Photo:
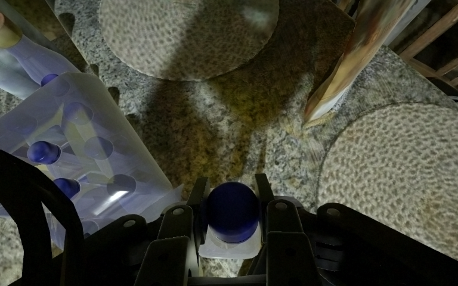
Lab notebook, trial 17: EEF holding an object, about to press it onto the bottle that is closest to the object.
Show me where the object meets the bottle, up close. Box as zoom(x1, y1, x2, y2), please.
zoom(170, 140, 300, 270)
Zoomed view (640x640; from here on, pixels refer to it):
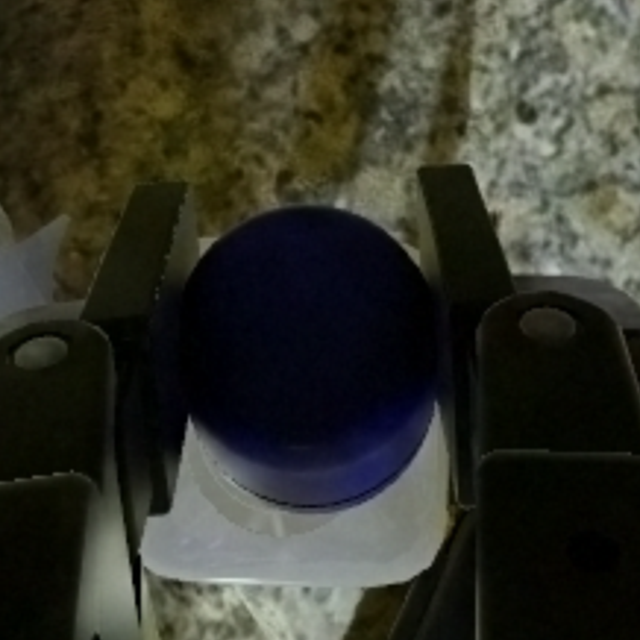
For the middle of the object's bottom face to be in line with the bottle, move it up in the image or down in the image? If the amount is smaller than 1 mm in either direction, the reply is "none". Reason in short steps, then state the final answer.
Leading end at (312, 379), bottle at (279, 429)
Gap along the axis ≈ 13.0 mm
Pushed straight on, it lands at (311, 372)
Its miss has a component of 56.8 px up in the image
Scale that way ≈ 7.83 px/mm
Offset = 56.8 / 7.83 = 7.3 mm
Final answer: down
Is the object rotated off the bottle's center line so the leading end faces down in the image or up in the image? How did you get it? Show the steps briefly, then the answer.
Leading end at (312, 379)
20 mm back along its center line: (301, 316)
If it were straight, that would be at (316, 394)
The difference has a component of 77.0 px up in the image
At about 9.85 px/mm, that's 77.0 / 9.85 = 7.8 mm
Its tail end leans asin(7.8 / 20) = 23° that way, so its leading end points down in the image
Final answer: down
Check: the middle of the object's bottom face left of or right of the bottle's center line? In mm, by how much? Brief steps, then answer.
Leading end at (312, 379), bottle at (279, 429)
Gap along the axis ≈ 13.0 mm
Pushed straight on, it lands at (311, 372)
Its miss has a component of 31.5 px right
Scale that way ≈ 7.31 px/mm
Offset = 31.5 / 7.31 = 4.3 mm
Final answer: right, 4.3 mm
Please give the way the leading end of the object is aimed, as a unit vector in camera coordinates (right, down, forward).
[0.08, 0.64, 0.77]
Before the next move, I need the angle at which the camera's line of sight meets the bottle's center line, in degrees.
7°
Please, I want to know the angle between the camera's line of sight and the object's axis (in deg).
19°
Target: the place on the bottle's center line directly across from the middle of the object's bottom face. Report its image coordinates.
(278, 442)
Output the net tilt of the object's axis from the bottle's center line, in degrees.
23°
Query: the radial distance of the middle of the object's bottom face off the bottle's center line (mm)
8.4 mm
